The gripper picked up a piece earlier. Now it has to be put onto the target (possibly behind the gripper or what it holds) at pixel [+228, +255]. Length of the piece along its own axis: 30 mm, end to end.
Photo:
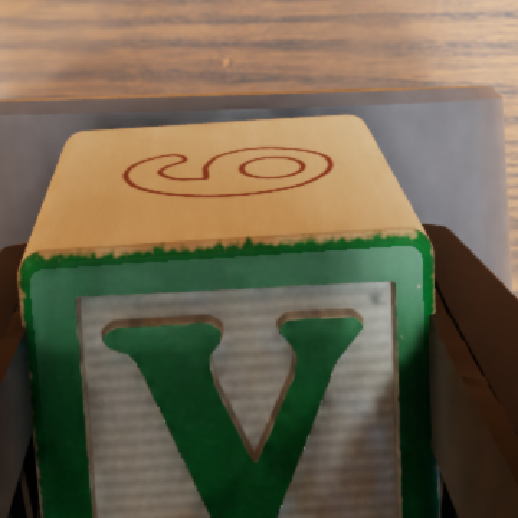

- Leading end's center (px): (223, 263)
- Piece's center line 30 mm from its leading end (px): (236, 437)
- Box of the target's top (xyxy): [140, 97, 318, 416]
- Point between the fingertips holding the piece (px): (226, 289)
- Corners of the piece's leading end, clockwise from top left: (62, 129), (366, 110), (376, 389), (87, 408)
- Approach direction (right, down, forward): [0.01, 0.08, 1.00]
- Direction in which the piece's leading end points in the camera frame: [-0.01, -0.18, 0.98]
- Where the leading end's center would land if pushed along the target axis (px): (223, 254)
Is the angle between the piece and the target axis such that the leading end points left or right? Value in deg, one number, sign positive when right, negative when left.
-1
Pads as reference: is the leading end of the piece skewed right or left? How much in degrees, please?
0°
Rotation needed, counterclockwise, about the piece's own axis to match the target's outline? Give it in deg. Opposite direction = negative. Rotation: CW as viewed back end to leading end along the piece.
-2
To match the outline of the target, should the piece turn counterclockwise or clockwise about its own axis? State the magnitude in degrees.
Clockwise, 2°
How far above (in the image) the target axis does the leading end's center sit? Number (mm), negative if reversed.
0.0
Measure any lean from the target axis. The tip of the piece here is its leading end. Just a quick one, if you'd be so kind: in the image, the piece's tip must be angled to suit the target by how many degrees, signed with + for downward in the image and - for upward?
+15°
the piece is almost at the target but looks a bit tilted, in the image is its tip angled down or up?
its tip is angled up.
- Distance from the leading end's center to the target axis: 0.6 mm
